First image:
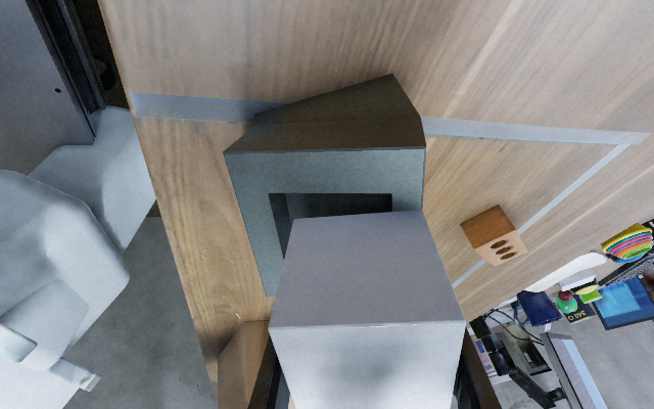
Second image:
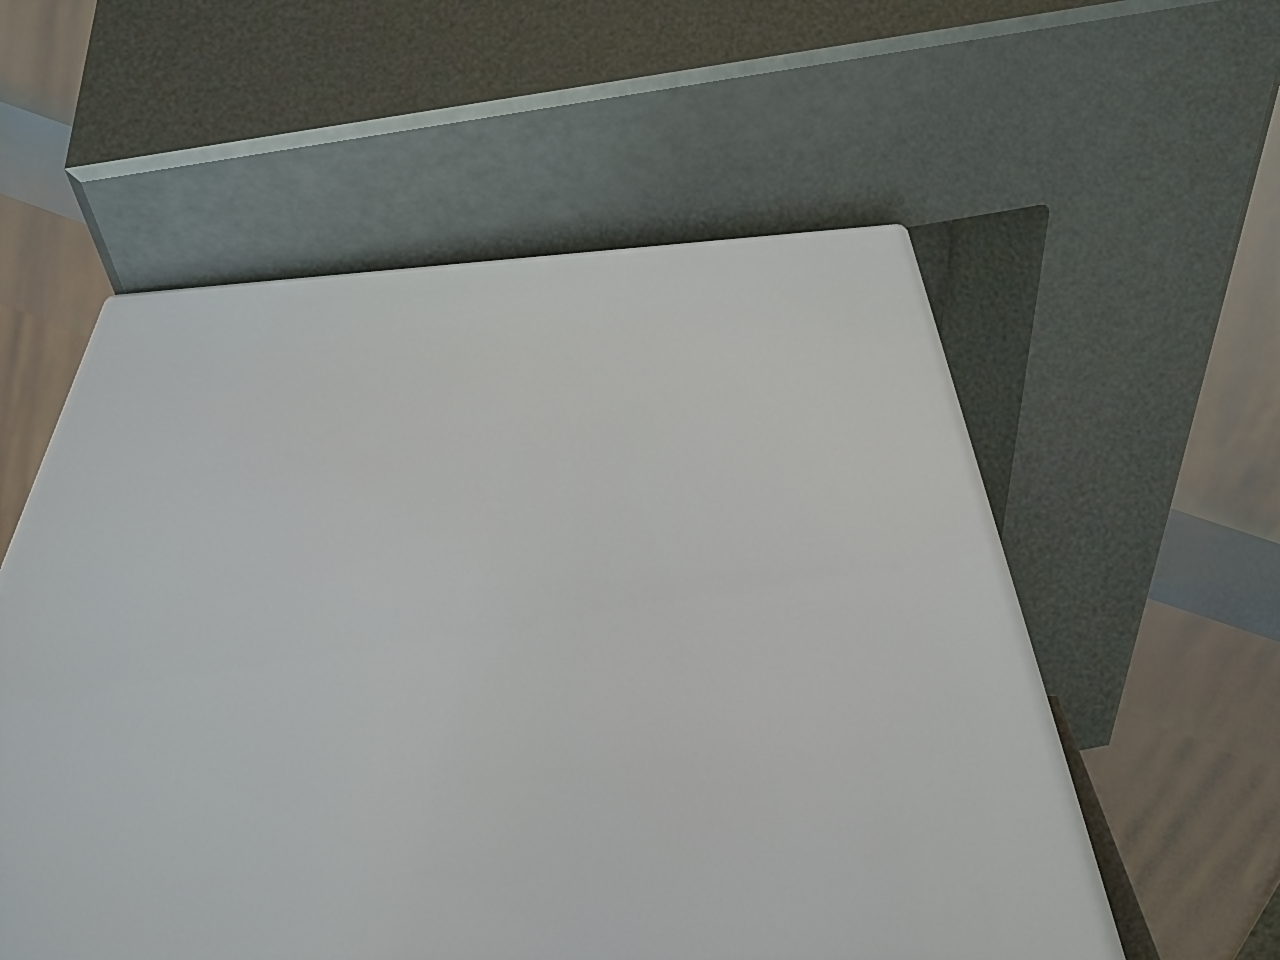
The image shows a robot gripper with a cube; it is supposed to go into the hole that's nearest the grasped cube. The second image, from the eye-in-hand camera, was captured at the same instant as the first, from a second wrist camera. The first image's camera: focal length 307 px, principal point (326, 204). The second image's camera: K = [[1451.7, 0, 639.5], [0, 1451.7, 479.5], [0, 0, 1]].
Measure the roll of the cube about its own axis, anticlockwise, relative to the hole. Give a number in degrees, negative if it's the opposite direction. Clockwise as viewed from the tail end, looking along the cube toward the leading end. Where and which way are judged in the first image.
1
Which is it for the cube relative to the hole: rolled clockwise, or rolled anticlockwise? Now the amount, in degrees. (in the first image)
1° anticlockwise
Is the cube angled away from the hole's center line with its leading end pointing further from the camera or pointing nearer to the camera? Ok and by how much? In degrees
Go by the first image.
1° further
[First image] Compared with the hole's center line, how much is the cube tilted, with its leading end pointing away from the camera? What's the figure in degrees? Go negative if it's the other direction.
1
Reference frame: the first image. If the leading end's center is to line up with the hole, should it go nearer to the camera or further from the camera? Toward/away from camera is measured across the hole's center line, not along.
Nearer
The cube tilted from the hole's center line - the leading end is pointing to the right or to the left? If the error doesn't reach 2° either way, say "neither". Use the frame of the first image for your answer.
Left
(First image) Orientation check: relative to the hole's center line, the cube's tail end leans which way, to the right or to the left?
Right
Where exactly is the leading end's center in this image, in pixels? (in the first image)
(360, 261)
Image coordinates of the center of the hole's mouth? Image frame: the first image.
(333, 243)
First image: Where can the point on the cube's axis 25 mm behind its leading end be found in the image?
(362, 296)
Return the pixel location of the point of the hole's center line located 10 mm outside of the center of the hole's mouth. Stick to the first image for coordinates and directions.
(330, 254)
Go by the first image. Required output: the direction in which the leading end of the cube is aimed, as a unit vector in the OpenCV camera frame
[0.05, -0.54, 0.84]
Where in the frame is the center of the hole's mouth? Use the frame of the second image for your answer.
(705, 525)
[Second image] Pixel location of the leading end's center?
(552, 536)
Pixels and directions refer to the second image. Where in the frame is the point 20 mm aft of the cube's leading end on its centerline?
(550, 703)
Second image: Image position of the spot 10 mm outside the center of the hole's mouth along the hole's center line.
(727, 596)
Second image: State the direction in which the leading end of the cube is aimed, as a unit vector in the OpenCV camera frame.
[-0.03, -0.69, 0.73]
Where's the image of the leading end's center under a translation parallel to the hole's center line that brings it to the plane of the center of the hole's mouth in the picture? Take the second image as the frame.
(544, 497)
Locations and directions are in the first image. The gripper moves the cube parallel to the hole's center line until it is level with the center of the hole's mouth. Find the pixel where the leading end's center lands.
(361, 255)
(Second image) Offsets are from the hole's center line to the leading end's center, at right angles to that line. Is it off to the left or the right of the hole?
left
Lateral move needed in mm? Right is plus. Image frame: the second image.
15.1 mm
